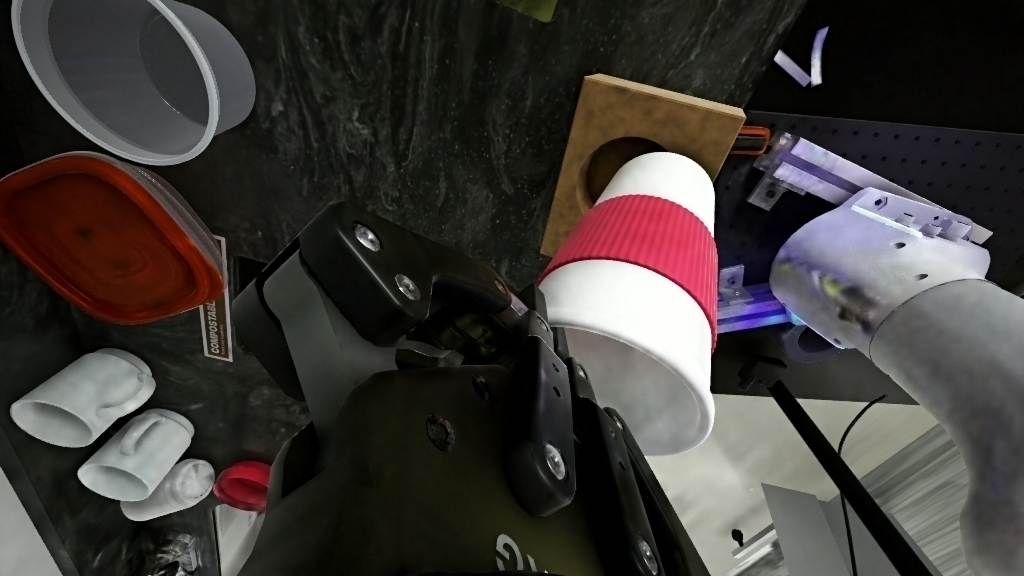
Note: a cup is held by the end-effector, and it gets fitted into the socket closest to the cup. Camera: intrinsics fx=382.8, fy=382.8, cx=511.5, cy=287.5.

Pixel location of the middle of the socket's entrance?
(626,191)
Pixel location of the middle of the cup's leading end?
(658,198)
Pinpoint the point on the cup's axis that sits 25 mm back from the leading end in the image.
(651,219)
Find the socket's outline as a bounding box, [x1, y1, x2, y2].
[576, 136, 682, 239]
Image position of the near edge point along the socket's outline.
(650,140)
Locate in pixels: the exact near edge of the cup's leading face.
(683,154)
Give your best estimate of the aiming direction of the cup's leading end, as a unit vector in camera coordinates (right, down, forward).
[0.42, -0.66, 0.63]
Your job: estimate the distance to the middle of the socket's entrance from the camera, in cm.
29.3 cm
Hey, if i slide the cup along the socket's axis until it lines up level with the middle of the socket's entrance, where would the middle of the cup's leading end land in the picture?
(659,195)
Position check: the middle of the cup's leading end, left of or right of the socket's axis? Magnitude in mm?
22 mm right
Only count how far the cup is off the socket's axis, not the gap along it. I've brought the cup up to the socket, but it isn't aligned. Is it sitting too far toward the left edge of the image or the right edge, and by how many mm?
The right edge, 22 mm
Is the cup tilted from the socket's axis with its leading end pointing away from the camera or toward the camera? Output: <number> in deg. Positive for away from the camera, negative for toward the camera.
-13
